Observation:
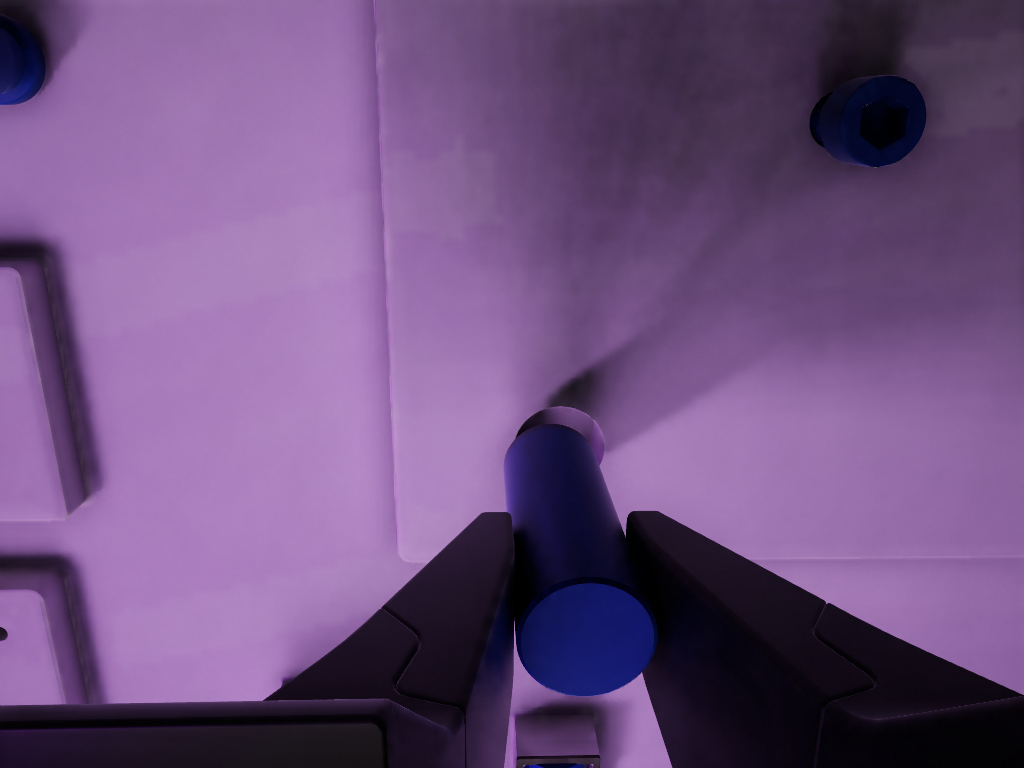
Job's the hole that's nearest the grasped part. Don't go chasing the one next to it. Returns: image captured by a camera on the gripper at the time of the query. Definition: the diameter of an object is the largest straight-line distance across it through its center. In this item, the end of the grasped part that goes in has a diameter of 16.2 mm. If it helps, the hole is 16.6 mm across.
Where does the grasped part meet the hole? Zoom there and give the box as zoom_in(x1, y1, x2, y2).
zoom_in(380, 340, 780, 740)
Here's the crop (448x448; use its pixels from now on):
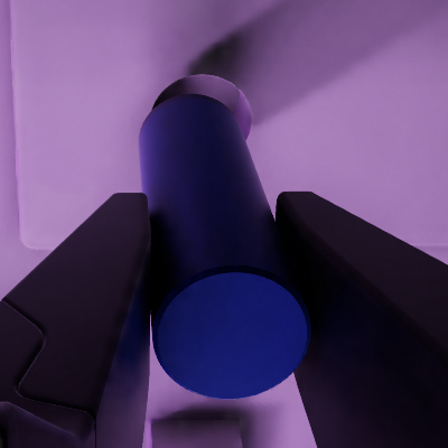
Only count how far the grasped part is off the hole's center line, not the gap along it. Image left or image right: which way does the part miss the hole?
Image left
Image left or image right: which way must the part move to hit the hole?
Image right
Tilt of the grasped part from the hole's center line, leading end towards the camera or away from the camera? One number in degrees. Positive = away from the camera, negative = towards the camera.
1
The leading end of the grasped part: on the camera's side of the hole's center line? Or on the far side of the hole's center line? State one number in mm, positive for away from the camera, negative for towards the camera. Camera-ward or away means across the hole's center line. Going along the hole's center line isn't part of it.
-1.9
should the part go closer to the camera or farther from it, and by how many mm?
farther from the camera, 1.9 mm
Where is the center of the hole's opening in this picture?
(200, 122)
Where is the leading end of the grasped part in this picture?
(190, 141)
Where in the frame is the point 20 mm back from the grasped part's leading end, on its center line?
(201, 202)
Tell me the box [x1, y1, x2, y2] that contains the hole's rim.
[150, 75, 251, 168]
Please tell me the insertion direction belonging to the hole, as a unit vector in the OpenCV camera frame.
[-0.04, -0.33, 0.94]
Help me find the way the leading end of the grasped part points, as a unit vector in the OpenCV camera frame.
[-0.03, -0.31, 0.95]
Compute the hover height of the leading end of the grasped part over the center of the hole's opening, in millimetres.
10.2
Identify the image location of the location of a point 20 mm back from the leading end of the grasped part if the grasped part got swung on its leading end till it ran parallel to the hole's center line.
(202, 205)
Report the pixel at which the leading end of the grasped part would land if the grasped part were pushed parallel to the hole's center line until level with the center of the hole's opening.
(185, 115)
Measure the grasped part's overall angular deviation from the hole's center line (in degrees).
1
